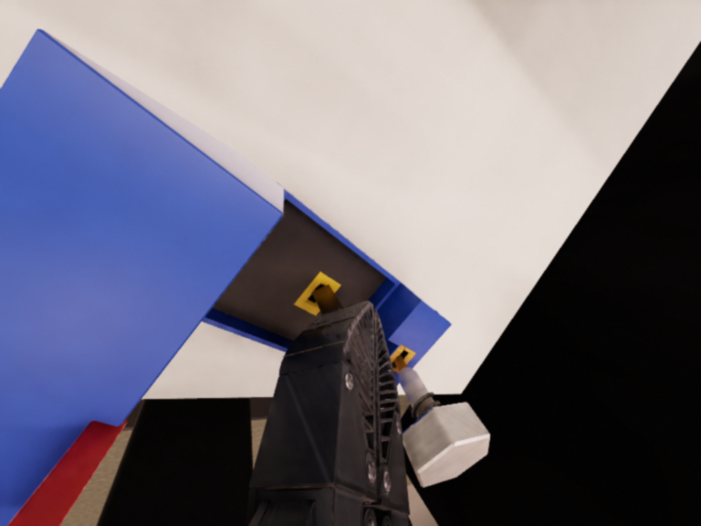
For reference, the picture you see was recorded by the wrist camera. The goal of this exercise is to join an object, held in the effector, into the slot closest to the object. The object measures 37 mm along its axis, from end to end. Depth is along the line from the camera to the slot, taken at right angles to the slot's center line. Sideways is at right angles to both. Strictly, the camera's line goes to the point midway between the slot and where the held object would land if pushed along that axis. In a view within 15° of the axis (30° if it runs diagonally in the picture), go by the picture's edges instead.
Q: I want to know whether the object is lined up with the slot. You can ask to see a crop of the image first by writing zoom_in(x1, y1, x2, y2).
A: zoom_in(270, 220, 370, 320)
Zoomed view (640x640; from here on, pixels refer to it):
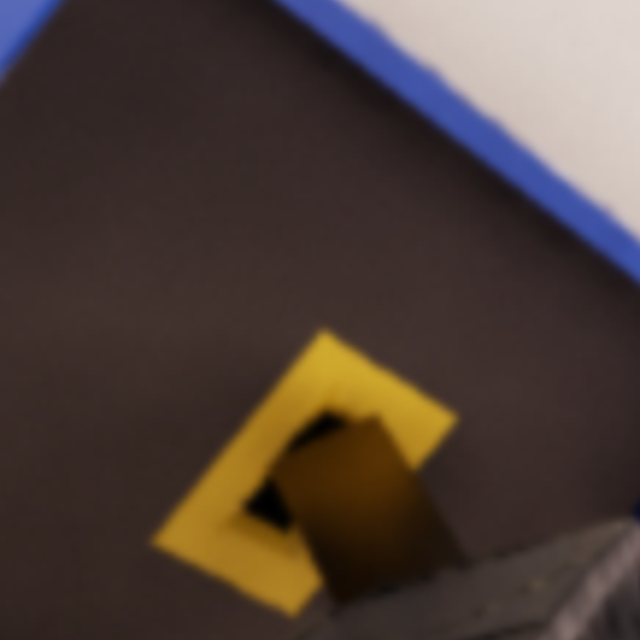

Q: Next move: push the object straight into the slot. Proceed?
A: Not yet. Turn the object 31 deg counterclockwise, as seen from its rear end. Move the object 2.9 mm left and 1.9 mm to the far side. Then slide it straight in.
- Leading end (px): (329, 454)
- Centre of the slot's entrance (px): (308, 479)
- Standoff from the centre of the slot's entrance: 0.7 mm
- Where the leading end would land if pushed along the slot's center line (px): (327, 451)
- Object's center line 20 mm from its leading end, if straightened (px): (393, 571)
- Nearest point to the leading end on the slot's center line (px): (310, 483)
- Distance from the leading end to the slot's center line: 3.4 mm
